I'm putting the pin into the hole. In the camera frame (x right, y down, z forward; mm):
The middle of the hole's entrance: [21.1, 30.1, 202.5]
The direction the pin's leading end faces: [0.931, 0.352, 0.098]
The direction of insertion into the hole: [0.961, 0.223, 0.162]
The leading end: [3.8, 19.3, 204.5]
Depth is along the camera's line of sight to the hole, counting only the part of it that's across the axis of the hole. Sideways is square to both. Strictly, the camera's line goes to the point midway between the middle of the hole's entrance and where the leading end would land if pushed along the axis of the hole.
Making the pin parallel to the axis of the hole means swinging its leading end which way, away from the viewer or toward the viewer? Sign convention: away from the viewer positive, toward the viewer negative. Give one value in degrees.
2.8

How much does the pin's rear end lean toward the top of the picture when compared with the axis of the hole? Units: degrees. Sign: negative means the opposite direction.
8.0

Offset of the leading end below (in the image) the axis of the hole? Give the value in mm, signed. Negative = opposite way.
-7.1

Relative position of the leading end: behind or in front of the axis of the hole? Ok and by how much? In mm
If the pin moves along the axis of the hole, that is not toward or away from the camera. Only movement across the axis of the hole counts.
4.4 mm behind
